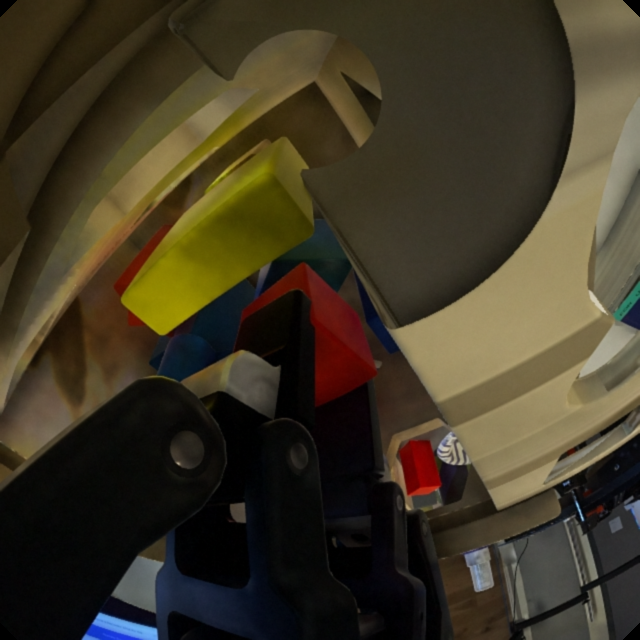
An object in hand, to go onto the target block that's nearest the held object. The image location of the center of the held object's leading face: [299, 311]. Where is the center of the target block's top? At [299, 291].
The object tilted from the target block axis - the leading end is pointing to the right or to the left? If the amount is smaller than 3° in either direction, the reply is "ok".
ok

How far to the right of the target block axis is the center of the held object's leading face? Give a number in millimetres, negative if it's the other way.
0.0

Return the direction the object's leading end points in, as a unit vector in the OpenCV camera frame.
[-0.04, -0.66, 0.75]

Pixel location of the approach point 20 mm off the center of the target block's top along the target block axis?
[300, 326]

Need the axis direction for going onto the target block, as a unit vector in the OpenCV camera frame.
[-0.05, -0.66, 0.75]

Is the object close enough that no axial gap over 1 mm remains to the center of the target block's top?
No

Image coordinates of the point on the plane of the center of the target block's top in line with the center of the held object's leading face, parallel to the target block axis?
[299, 290]

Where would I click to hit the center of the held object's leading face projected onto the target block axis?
[299, 312]
